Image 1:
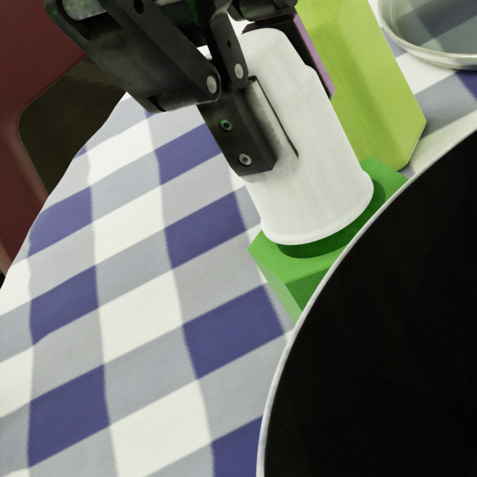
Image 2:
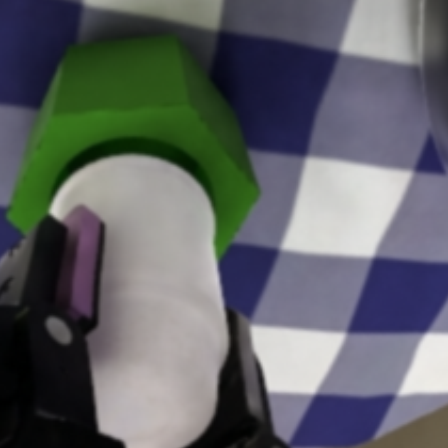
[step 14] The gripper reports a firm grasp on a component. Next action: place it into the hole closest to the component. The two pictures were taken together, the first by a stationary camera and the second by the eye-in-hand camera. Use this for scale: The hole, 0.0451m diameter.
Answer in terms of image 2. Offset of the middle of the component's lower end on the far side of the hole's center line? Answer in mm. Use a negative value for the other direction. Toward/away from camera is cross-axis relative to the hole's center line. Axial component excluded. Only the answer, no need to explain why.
+2.1
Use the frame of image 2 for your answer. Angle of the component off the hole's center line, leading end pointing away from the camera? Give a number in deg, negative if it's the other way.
+4
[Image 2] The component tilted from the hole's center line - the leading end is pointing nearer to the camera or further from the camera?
further
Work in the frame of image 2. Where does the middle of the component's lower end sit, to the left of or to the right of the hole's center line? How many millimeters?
left, 0.4 mm
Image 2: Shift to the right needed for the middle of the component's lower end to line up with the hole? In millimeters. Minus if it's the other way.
+0.4
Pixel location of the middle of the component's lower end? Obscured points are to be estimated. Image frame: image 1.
(317,207)
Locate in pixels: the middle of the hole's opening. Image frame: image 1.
(330,216)
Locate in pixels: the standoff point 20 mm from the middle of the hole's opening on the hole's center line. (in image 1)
(306,176)
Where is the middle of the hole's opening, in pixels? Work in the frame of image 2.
(132,209)
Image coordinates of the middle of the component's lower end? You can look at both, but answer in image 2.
(131,228)
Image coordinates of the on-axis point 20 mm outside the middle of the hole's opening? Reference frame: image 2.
(132,252)
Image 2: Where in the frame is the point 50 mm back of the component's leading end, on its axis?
(132,349)
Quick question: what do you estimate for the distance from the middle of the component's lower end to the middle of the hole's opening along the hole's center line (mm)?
6.1 mm
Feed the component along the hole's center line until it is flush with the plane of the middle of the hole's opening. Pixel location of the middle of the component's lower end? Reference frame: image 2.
(131,215)
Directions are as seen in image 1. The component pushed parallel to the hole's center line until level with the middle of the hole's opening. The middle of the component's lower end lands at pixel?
(324,219)
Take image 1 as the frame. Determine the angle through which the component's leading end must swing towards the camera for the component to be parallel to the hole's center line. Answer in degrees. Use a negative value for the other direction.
0
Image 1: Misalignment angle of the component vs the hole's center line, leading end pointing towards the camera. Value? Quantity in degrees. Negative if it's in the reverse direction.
0
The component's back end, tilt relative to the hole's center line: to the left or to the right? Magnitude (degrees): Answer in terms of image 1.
right, 4 deg
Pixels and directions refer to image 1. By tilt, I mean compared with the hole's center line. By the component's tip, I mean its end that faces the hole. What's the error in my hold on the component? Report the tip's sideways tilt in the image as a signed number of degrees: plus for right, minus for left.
-4°
